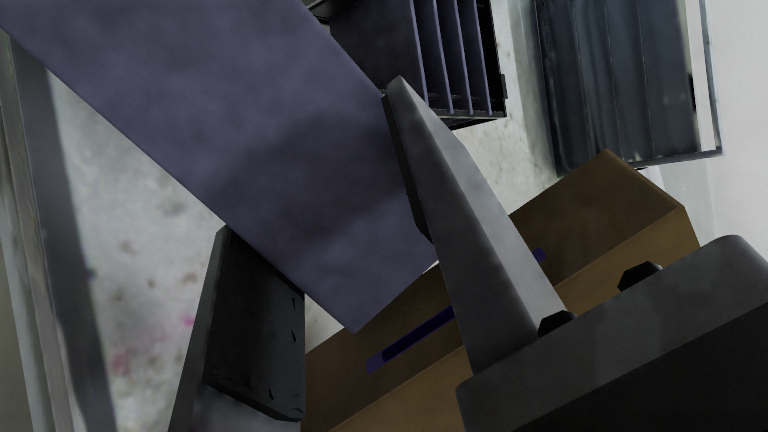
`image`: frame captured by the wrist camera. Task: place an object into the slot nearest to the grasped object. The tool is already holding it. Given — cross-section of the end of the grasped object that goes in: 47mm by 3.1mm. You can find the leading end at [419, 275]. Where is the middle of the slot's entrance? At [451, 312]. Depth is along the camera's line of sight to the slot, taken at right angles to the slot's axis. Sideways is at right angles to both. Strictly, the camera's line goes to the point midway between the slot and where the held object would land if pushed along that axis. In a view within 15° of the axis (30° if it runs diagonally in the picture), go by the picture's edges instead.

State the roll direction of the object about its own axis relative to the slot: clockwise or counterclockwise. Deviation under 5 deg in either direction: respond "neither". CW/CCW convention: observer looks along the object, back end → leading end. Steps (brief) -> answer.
Across its leading end, its midline runs from [354, 333] to [486, 215]
Matched to the slot, that would run from [353, 326] to [490, 219]
So it's rolled about 8° counterclockwise
=> counterclockwise
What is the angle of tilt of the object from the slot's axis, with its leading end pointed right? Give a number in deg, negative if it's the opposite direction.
1
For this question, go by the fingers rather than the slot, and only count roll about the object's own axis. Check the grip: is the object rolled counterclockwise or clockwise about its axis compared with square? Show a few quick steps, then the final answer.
Across its leading end, its midline runs from [354, 333] to [486, 215]
Square in the fingers, that would run from [353, 319] to [492, 225]
So it's rolled about 15° counterclockwise
=> counterclockwise
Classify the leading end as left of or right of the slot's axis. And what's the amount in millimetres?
right, 0.6 mm
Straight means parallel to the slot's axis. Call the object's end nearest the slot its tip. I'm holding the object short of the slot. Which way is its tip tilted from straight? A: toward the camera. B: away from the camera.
A
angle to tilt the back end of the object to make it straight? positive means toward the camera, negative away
+13°
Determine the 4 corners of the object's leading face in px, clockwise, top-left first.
[353, 330], [484, 213], [488, 216], [354, 336]
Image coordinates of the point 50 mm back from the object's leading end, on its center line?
[279, 135]
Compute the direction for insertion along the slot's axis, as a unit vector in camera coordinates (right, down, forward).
[0.57, 0.62, 0.54]
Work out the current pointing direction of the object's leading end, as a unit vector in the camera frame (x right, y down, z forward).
[0.66, 0.67, 0.34]
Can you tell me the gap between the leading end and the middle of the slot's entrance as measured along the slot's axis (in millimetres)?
17.0 mm
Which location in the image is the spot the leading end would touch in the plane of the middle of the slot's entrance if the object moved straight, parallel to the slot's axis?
[451, 309]
